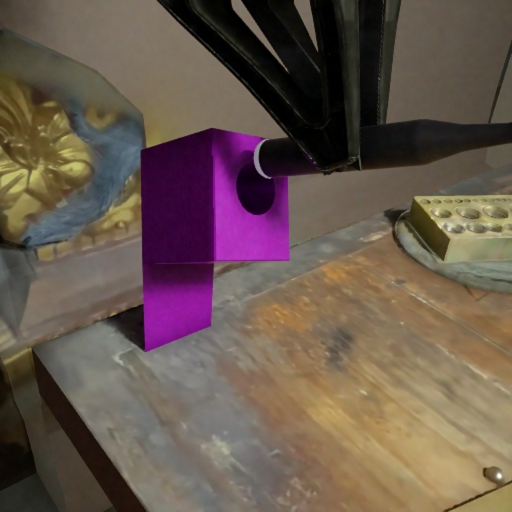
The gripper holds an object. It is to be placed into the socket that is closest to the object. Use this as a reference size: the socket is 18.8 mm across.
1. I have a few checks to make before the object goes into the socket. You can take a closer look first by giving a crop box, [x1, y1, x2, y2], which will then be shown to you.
[190, 60, 390, 260]
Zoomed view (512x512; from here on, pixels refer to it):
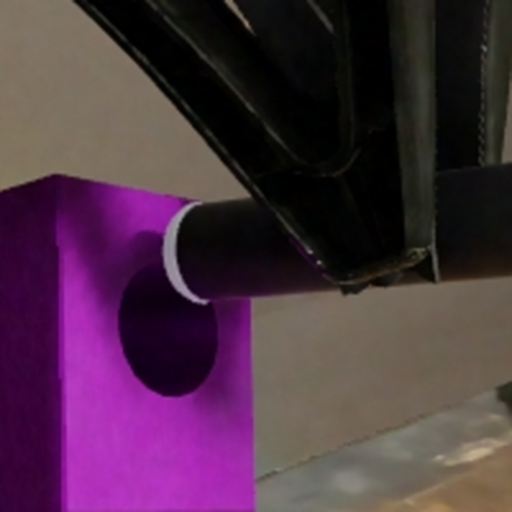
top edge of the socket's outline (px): [156, 261]
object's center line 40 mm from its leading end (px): [452, 226]

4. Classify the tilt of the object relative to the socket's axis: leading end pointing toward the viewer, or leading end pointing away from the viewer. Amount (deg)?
toward, 6°

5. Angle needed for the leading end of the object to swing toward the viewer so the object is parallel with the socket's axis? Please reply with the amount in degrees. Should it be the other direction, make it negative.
-6
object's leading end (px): [185, 254]

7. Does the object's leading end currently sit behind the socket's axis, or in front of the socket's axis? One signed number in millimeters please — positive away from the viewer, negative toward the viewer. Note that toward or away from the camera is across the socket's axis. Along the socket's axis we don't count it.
-2

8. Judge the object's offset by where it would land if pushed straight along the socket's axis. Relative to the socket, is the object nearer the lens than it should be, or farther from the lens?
Nearer
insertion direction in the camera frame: [-0.68, 0.03, 0.73]
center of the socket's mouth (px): [169, 329]
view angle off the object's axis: 51°
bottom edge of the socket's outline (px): [182, 396]
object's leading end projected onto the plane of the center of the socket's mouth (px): [146, 263]

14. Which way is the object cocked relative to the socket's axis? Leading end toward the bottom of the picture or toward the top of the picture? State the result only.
up

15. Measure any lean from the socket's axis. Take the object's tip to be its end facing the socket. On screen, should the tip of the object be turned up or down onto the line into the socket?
down
